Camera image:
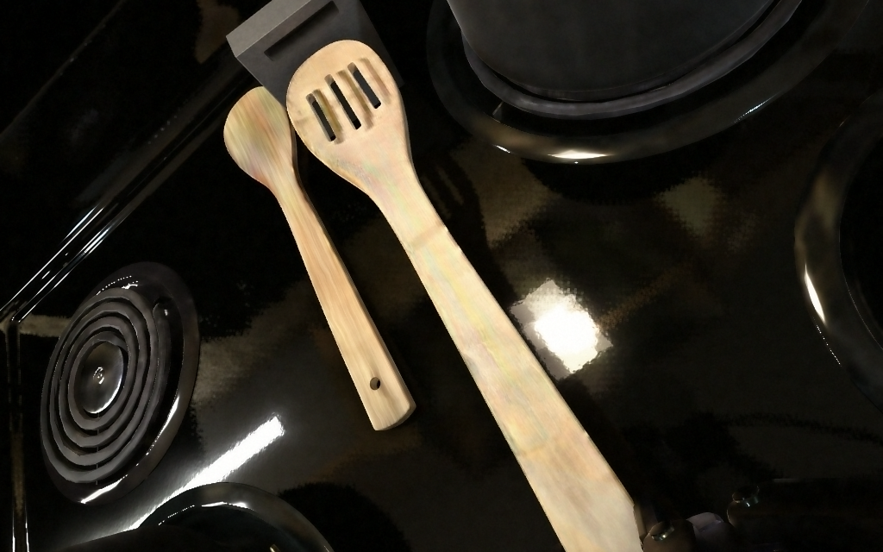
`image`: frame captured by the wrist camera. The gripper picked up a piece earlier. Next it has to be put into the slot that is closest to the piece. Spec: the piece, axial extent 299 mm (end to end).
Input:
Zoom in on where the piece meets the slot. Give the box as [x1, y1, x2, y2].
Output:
[220, 0, 520, 300]
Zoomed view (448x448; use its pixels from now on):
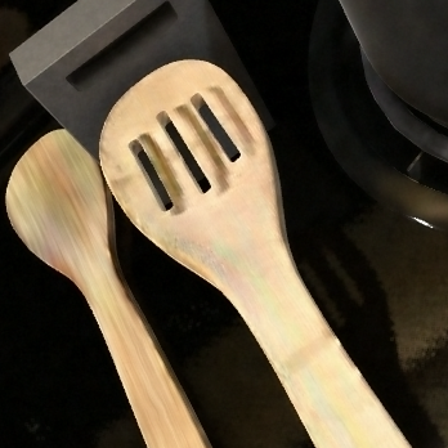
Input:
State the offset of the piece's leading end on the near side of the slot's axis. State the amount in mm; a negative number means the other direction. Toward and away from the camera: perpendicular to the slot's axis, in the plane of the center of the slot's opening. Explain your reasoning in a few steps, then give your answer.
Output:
Leading end at [144, 84], slot at [124, 49]
Gap along the axis ≈ 6.1 mm
Pushed straight in, it lands at [139, 76]
Its miss has a component of 30.2 px to the far side
Scale that way ≈ 2.68 px/mm
Offset = 30.2 / 2.68 = 11.3 mm
Answer: -11.3
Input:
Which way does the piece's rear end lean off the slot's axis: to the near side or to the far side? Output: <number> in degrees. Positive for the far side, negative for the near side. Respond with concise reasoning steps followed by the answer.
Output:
Leading end at [144, 84]
50 mm back along its center line: [191, 163]
If it were straight, that would be at [192, 163]
The difference has a component of 1.2 px to the near side
At about 2.44 px/mm, that's 1.2 / 2.44 = 0.5 mm
Its rear end leans asin(0.5 / 50) = 1° that way, so its leading end points to the far side
Answer: -1
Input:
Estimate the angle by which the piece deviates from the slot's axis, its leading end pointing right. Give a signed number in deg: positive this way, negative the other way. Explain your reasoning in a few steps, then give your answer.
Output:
Leading end at [144, 84]
50 mm back along its center line: [191, 163]
If it were straight, that would be at [192, 163]
The difference has a component of 0.5 px left
At about 2.9 px/mm, that's 0.5 / 2.9 = 0.2 mm
Its rear end leans asin(0.2 / 50) = 0° that way
Answer: 0
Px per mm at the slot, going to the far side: 2.8
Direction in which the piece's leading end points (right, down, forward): [-0.45, -0.77, 0.45]
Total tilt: 1°
